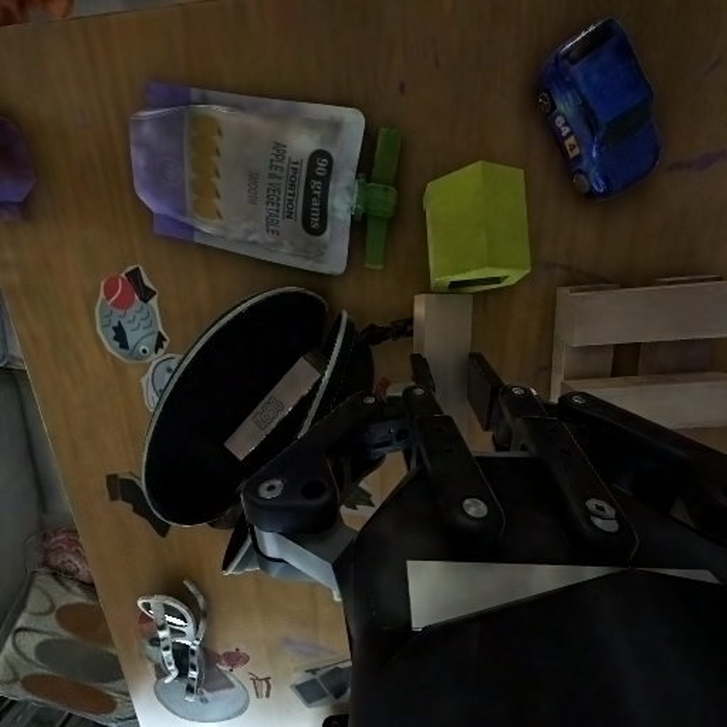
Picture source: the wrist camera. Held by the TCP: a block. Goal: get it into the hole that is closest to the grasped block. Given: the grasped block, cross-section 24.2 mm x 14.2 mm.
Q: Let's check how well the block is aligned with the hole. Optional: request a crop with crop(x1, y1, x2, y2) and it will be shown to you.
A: crop(340, 230, 550, 440)
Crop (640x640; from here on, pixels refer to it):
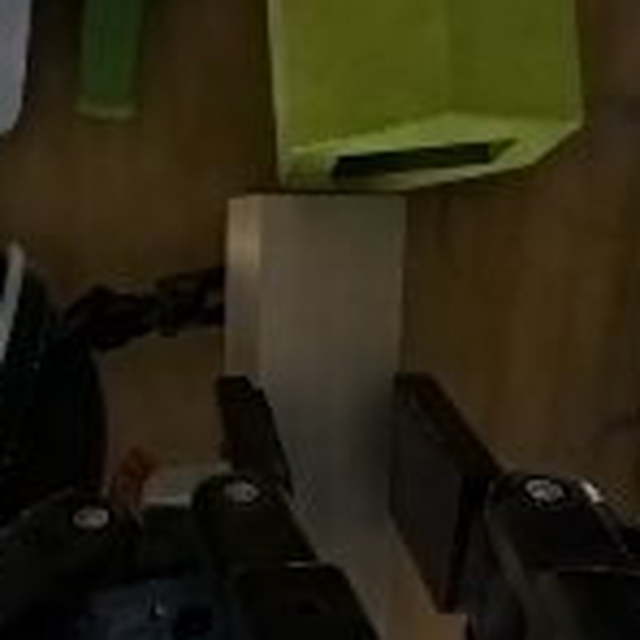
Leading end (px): (315, 196)
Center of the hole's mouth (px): (418, 160)
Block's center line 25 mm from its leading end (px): (309, 352)
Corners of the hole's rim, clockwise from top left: (339, 155), (520, 138), (490, 164), (327, 179)
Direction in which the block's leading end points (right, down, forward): [0.00, -0.99, -0.16]
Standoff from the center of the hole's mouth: 2.7 mm
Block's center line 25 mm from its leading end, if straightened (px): (325, 352)
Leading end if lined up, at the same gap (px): (419, 177)
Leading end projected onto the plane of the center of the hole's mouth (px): (313, 179)
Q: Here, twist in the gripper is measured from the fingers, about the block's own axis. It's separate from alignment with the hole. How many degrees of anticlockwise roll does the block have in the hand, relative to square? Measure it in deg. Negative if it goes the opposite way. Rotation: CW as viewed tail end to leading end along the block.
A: -15
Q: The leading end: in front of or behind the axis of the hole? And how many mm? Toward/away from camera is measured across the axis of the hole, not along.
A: Hard to tell from this view: somewhere between 0.0 mm and 12.0 mm behind. I'd look again from closer, or from another side.
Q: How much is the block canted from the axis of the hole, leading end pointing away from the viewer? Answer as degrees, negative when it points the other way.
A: -9
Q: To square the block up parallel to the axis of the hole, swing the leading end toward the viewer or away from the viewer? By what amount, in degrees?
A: 9° away
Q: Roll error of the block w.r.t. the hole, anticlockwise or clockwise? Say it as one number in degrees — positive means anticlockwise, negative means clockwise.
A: -20
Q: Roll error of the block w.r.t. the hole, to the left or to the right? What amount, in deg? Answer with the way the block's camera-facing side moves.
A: 20° right
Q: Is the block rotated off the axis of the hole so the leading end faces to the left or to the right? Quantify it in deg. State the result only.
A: 6° right
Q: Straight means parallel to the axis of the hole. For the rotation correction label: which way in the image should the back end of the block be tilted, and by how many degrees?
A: Right, 6°
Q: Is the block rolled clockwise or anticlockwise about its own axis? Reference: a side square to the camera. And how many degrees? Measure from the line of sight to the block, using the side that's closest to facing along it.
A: 26° clockwise
